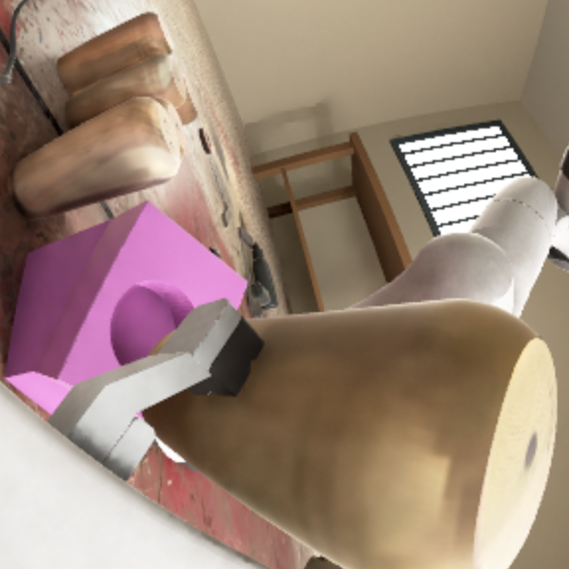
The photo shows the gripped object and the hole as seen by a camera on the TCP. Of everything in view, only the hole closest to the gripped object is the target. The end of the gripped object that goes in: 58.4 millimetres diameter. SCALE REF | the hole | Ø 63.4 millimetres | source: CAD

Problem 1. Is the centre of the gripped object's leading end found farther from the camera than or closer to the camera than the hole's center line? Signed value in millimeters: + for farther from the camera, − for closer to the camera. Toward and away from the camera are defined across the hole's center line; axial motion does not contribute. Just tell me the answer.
-19.8
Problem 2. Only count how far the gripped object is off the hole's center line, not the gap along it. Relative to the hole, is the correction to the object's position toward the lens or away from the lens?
Away from the lens
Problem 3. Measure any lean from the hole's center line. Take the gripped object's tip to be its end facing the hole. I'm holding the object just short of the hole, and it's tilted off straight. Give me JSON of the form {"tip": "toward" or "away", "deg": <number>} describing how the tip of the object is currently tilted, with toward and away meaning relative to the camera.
{"tip": "away", "deg": 11}
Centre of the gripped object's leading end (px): (199, 389)
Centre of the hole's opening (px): (157, 332)
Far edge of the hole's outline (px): (199, 337)
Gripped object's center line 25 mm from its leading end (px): (230, 398)
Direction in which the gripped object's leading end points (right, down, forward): [-0.57, 0.05, 0.82]
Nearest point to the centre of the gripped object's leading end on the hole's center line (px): (237, 331)
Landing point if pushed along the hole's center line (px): (125, 376)
